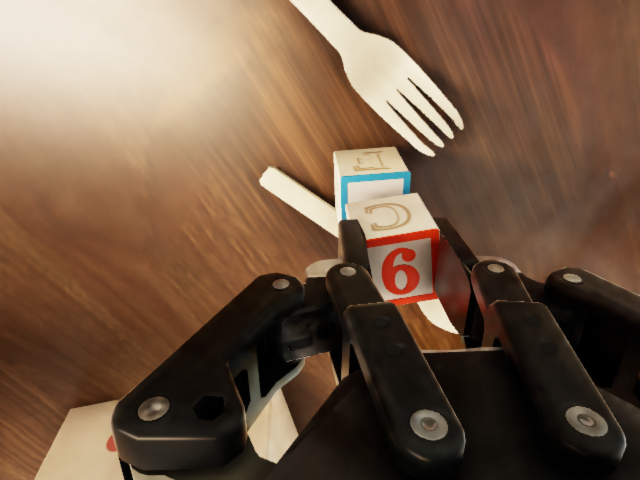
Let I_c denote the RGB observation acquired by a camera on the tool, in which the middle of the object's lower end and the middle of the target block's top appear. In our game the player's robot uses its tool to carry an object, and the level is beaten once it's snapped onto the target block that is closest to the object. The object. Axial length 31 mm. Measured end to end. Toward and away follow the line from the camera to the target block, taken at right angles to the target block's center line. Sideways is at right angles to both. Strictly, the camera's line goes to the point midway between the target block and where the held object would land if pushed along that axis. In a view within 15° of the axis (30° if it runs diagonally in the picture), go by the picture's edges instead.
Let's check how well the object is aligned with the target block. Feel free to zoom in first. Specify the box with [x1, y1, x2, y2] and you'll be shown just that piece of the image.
[300, 150, 450, 300]
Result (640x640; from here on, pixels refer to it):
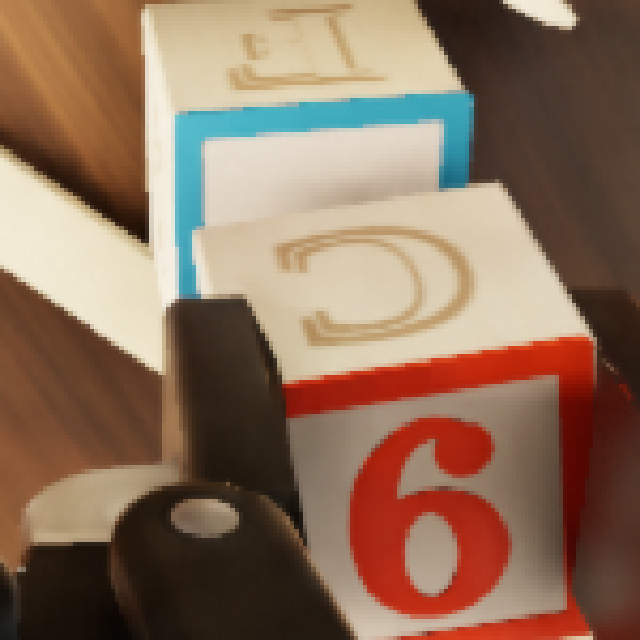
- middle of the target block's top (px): [319, 238]
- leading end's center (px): [359, 342]
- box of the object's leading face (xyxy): [189, 177, 517, 492]
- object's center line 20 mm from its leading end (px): [394, 455]
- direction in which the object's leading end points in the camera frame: [-0.03, -0.50, 0.86]
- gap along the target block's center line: 11 mm
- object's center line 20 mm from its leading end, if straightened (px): [397, 453]
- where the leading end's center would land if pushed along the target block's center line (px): [341, 291]
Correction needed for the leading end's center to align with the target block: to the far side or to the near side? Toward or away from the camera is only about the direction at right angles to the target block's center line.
near side
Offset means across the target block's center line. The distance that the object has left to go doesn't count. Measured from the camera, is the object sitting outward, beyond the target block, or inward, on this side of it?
Outward
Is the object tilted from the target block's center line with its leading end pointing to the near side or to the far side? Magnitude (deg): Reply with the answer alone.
0.1 degrees to the near side
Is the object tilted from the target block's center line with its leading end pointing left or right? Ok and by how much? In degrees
0.8 degrees right
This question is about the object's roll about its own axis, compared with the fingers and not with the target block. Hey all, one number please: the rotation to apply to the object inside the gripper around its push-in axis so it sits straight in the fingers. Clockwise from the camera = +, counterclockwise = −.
9.3°
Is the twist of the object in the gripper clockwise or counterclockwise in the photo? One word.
counterclockwise
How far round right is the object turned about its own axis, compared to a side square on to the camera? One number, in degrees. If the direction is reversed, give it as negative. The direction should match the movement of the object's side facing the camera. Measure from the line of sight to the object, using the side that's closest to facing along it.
9.9
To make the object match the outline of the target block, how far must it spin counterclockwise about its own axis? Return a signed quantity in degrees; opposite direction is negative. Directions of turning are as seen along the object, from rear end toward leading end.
-5.5
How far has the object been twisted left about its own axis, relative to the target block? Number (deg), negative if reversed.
5.5
